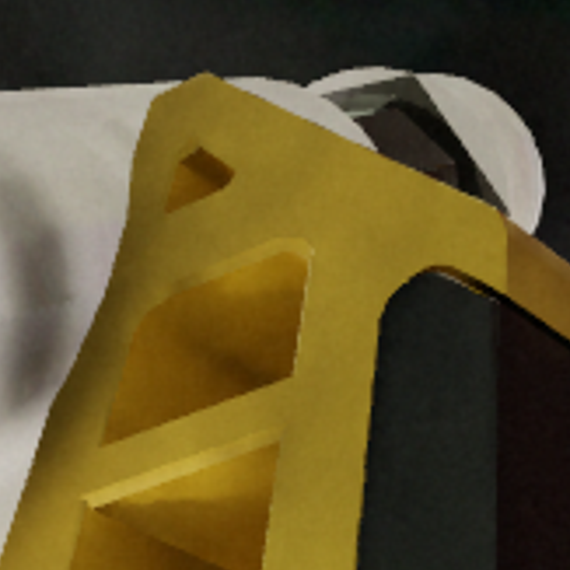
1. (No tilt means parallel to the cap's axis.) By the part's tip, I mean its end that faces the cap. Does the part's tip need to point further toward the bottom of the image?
Yes

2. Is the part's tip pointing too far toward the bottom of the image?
No

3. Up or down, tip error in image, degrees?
Up 3°

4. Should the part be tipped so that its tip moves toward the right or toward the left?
Its tip should move toward the left.

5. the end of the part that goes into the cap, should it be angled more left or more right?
left
